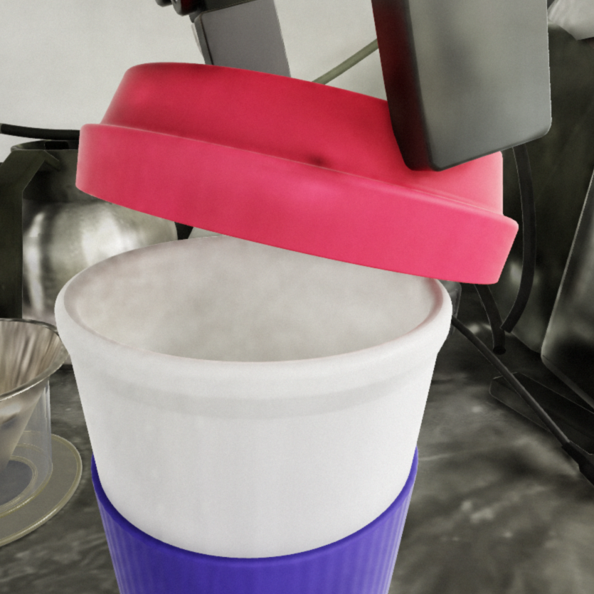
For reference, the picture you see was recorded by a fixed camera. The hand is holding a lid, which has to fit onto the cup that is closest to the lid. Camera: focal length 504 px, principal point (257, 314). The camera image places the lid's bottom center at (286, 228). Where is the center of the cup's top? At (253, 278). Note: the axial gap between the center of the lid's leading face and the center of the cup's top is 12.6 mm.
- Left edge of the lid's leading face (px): (89, 183)
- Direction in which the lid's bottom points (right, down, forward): [-0.22, 0.95, 0.24]
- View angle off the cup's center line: 71°
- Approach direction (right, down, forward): [0.00, 0.92, 0.39]
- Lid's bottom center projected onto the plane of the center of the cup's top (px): (285, 281)
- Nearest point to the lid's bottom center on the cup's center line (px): (253, 226)
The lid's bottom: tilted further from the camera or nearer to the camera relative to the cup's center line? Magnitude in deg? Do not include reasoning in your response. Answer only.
9° nearer
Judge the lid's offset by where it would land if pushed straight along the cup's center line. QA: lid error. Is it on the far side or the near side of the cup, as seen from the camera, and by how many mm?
Near side, 1.8 mm
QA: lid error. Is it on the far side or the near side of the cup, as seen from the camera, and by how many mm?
Near side, 1.8 mm
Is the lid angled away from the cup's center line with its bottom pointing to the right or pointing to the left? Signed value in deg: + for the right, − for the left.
-12
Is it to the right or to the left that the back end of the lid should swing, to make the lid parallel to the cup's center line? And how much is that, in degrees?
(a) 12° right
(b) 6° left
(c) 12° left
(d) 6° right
c
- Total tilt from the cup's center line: 15°
